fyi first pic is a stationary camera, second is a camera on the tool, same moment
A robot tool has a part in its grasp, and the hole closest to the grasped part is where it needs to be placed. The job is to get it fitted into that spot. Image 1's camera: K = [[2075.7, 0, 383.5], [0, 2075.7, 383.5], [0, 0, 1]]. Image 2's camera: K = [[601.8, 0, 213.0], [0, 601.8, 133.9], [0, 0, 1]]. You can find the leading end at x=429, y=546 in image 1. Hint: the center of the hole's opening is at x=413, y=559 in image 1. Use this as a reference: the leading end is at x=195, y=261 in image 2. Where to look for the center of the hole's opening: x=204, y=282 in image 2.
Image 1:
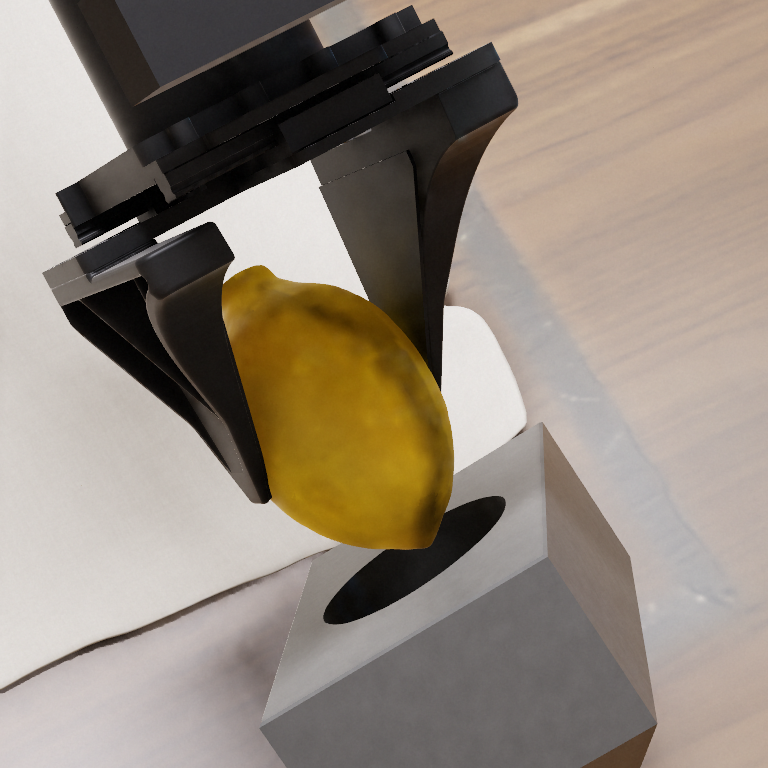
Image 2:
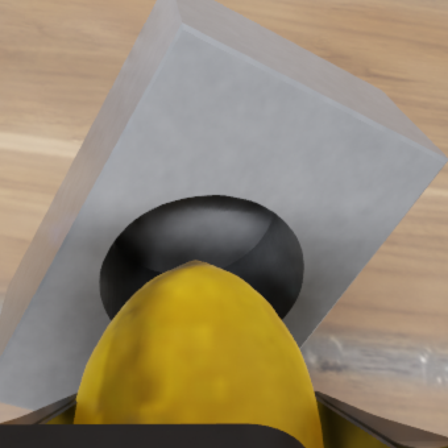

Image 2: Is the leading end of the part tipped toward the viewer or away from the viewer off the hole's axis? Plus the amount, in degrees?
22 degrees toward
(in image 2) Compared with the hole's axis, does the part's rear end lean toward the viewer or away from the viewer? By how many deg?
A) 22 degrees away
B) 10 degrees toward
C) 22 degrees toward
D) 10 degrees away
A
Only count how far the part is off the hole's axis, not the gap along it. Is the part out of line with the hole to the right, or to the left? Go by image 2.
left
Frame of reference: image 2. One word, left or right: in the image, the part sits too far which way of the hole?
left
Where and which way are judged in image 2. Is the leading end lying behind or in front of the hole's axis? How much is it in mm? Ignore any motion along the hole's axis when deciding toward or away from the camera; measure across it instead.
10 mm in front
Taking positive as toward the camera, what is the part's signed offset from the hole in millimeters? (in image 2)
+10 mm
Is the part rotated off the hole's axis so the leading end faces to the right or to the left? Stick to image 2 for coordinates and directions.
Right
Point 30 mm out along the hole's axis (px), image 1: x=355, y=471
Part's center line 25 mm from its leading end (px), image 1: x=378, y=474
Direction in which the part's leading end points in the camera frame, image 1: [0.56, 0.79, -0.25]
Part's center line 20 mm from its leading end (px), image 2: x=195, y=329
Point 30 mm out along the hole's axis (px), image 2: x=217, y=361
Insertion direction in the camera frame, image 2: [-0.12, -0.45, 0.89]
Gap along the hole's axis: 3 mm
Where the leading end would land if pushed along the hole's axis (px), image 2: x=194, y=255
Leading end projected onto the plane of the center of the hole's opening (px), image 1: x=434, y=554
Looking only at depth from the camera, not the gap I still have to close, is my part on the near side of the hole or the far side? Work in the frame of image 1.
It's on the near side.
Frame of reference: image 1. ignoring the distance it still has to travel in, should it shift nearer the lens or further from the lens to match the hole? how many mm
further from the lens, 9 mm
